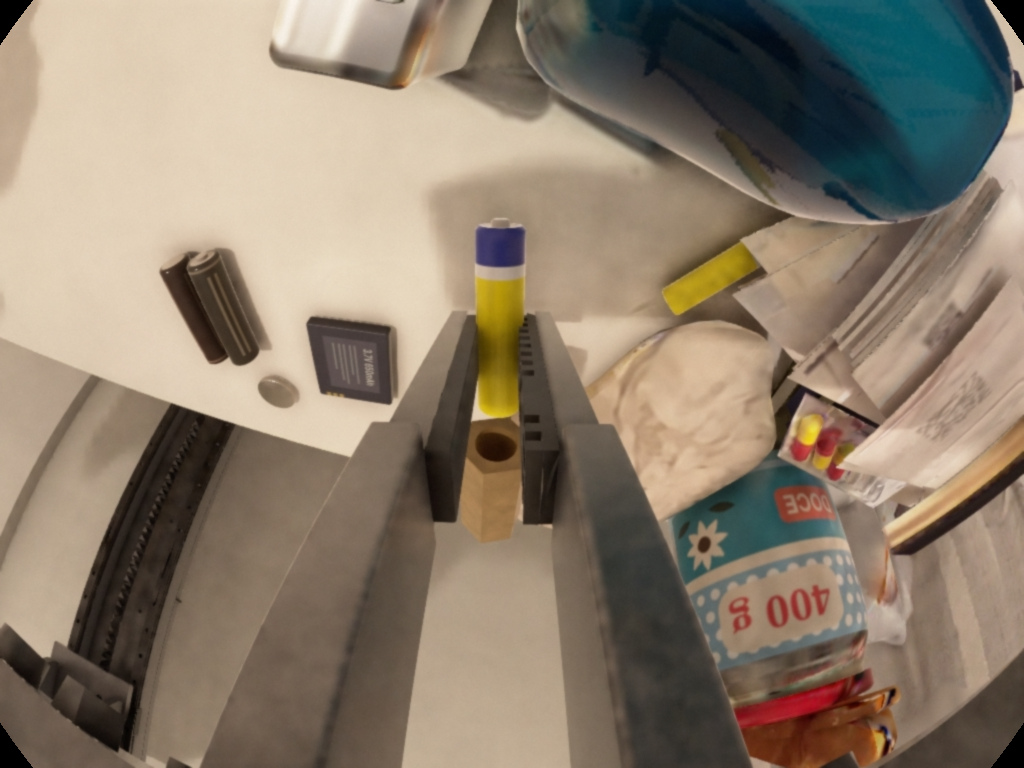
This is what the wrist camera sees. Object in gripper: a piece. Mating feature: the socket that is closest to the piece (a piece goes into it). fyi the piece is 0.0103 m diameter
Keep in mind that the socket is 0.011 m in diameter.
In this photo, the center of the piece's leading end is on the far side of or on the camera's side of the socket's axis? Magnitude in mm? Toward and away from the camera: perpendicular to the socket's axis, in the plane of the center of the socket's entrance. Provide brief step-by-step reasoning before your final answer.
Leading end at (499, 408), socket at (496, 444)
Gap along the axis ≈ 11.7 mm
Pushed straight in, it lands at (497, 437)
Its miss has a component of 6.8 px away from the camera
Scale that way ≈ 3.1 px/mm
Offset = 6.8 / 3.1 = 2.2 mm
So: 2.2 mm to the far side
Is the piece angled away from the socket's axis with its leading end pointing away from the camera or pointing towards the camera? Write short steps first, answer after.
If it were straight, the piece would be seen about 41° from end-on
It's seen about 57° from end-on
Its back end leans 57 - 41 = 16° away from the camera, so its leading end points towards the camera
So: towards
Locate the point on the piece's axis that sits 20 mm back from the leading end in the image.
(499, 330)
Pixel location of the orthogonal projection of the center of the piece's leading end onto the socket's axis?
(498, 415)
